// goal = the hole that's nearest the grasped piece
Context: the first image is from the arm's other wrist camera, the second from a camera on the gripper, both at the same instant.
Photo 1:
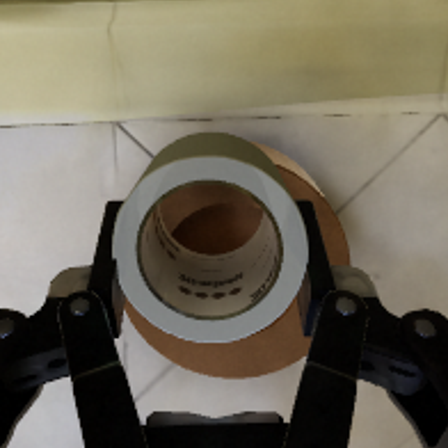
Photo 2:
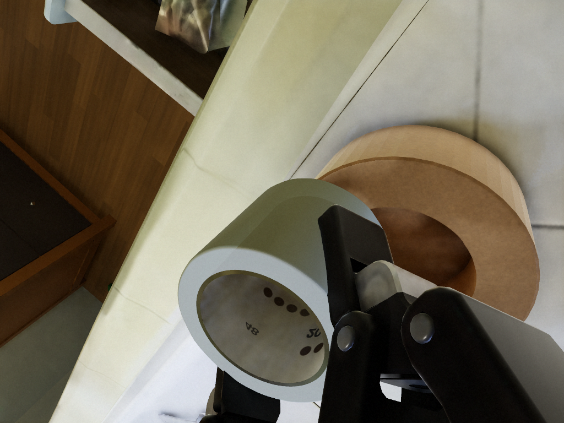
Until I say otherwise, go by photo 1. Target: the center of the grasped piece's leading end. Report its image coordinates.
[211, 205]
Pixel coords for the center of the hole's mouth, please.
[230, 271]
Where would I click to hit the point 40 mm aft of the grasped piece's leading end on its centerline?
[209, 242]
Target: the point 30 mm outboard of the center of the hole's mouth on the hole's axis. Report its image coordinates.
[231, 306]
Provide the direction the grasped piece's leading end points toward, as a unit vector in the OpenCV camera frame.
[0.05, -0.13, 0.99]
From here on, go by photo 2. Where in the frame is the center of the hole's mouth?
[394, 272]
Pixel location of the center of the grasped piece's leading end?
[314, 246]
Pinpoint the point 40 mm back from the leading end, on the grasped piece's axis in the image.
[270, 314]
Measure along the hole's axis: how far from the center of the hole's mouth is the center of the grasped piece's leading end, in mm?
12.0 mm
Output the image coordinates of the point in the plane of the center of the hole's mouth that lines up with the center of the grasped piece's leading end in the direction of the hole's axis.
[324, 230]
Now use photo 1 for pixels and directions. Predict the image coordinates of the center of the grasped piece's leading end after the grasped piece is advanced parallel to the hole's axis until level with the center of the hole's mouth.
[212, 196]
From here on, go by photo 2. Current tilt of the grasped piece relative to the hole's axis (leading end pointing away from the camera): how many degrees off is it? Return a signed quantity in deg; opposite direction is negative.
1
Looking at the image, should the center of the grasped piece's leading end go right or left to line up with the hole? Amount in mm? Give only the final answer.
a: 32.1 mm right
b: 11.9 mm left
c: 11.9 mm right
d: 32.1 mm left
a
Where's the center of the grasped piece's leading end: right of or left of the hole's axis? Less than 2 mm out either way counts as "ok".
Left
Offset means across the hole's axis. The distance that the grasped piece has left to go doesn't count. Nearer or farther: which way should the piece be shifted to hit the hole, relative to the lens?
Farther
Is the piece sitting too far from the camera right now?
No
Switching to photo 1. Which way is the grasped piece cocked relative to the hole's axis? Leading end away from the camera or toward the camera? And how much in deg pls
Away, 1°
